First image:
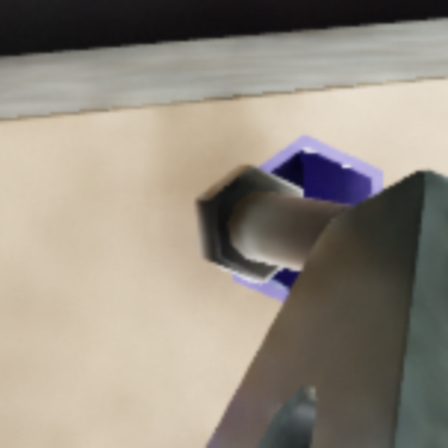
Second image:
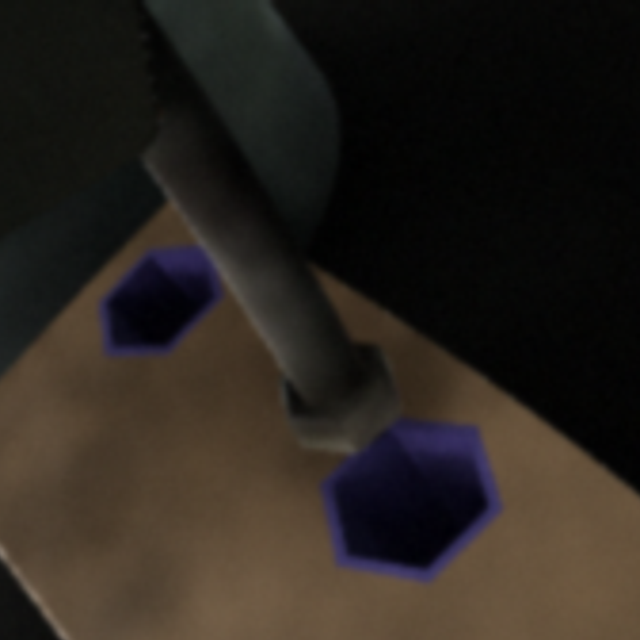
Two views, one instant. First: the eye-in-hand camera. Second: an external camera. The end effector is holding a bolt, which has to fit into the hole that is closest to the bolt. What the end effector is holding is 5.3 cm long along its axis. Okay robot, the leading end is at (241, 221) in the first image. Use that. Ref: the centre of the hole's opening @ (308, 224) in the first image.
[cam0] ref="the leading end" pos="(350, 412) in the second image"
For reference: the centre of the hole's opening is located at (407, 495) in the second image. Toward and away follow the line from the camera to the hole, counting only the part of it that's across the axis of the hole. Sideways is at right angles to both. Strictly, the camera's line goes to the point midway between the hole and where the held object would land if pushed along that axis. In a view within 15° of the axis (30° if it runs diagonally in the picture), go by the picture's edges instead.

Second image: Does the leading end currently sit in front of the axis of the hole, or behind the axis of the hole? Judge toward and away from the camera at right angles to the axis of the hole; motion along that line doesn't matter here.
behind
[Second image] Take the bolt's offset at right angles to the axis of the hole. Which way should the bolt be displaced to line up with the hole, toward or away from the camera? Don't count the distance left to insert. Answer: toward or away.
toward
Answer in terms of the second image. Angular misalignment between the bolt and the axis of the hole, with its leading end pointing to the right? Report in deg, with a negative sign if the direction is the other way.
-6
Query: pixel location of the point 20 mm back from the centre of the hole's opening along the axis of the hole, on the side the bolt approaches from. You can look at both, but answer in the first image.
(405, 272)
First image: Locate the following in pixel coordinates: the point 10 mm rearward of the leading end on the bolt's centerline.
(288, 231)
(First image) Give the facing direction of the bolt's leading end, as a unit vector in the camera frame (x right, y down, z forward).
[-0.39, -0.04, 0.92]
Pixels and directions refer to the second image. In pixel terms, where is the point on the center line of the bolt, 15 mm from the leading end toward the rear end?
(270, 276)
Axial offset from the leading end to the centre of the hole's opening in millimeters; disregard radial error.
3 mm
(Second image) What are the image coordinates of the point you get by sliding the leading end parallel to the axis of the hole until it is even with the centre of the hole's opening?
(368, 435)
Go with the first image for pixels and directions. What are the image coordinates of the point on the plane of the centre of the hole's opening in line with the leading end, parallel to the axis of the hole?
(228, 215)
